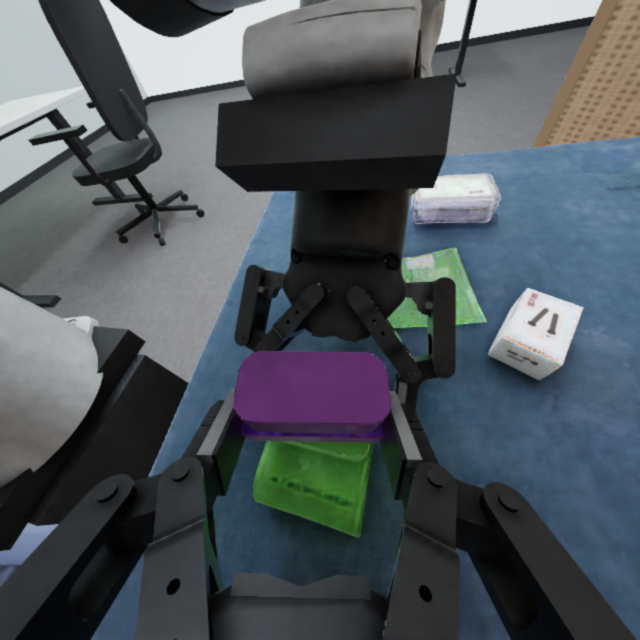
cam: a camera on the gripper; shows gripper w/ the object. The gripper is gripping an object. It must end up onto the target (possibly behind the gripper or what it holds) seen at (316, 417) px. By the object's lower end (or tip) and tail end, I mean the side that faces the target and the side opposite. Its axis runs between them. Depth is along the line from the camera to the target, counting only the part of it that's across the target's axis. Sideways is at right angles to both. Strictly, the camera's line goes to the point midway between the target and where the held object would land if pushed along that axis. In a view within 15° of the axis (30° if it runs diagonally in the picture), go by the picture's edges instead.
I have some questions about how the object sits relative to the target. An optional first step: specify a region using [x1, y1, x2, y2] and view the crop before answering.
[200, 320, 410, 530]
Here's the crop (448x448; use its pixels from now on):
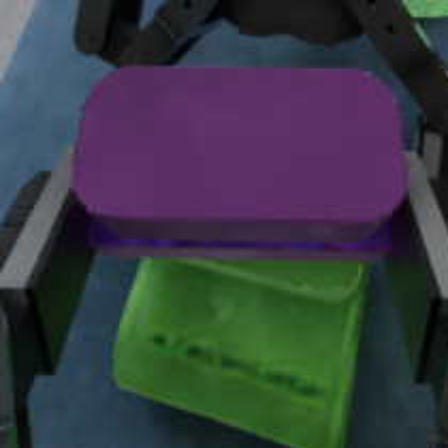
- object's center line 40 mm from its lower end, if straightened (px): [208, 130]
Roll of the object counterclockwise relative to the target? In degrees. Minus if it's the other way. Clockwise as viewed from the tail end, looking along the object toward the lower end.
14
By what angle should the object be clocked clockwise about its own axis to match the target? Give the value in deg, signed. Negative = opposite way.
14
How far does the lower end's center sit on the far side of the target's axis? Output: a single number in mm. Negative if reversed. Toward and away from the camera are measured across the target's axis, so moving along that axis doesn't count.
2.3
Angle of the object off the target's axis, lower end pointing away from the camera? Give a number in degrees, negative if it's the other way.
7
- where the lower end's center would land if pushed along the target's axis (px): [247, 197]
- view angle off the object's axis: 13°
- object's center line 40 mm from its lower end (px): [239, 141]
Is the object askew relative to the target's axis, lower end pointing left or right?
left
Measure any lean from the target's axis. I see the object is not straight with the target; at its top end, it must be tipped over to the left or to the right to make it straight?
It must be tipped to the left.
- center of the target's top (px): [249, 207]
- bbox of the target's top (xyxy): [136, 140, 370, 291]
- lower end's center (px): [243, 190]
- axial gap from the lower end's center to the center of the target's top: 7.4 mm
